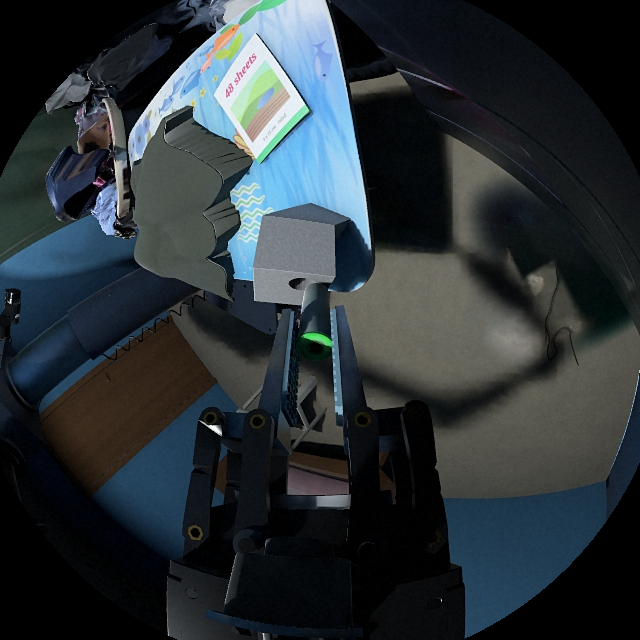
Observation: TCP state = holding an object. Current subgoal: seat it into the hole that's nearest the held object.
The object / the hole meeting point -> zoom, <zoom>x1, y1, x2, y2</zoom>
<zoom>260, 270, 380, 390</zoom>
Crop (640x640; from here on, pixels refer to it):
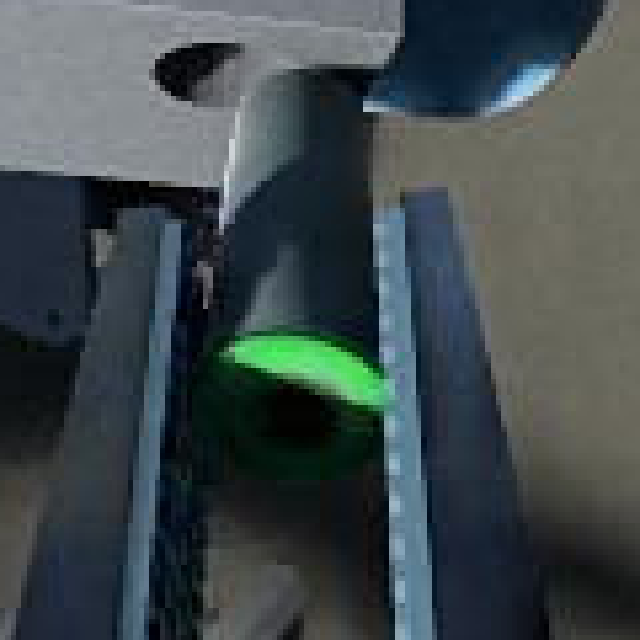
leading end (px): (301, 120)
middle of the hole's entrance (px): (228, 77)
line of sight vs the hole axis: 62.3 degrees
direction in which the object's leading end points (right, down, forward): [0.01, -0.53, 0.85]
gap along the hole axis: 6.6 mm
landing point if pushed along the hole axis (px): (302, 80)
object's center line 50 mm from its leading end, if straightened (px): (294, 461)
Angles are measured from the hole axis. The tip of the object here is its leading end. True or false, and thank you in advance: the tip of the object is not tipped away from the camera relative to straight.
False
